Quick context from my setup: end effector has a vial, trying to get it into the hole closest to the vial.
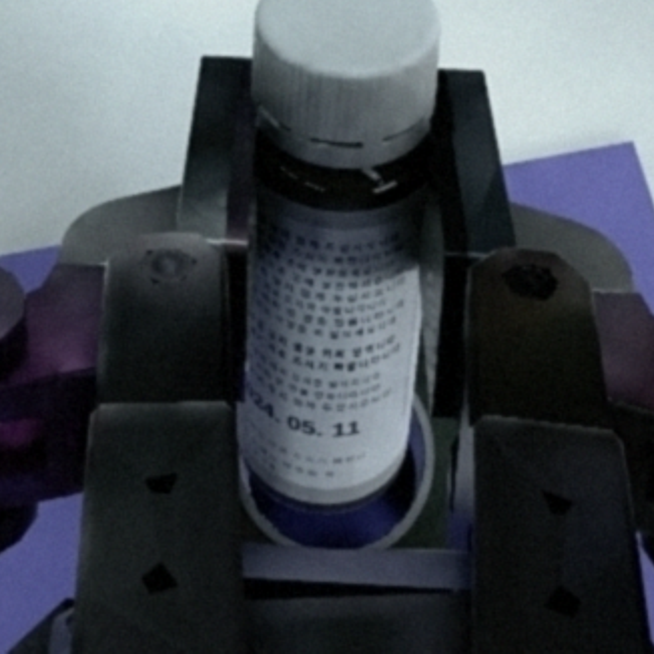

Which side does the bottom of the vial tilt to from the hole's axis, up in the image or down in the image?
Down

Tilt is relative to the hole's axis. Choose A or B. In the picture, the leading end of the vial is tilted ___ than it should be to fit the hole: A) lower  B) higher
A

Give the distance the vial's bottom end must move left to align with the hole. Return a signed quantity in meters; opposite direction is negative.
-0.0016

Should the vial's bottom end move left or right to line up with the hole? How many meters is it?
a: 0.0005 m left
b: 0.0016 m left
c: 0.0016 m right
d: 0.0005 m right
c

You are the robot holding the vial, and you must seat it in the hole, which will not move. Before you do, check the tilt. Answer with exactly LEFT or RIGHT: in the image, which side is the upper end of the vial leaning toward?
RIGHT

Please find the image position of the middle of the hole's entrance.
[332, 450]

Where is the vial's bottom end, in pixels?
[321, 443]

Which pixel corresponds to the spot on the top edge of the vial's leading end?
[317, 374]

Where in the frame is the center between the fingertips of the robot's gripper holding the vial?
[338, 129]

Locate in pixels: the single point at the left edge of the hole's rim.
[240, 450]

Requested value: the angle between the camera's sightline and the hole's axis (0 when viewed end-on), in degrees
9.4°

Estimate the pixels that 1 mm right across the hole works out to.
6.8

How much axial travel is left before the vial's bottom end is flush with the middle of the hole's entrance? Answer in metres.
Can't tell exactly when looking along the axis: probably 0.0000 to 0.0240 m. A look from the side would help.

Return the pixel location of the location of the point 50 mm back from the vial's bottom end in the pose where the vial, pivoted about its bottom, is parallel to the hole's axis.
[324, 365]

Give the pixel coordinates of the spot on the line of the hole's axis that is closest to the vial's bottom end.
[332, 440]
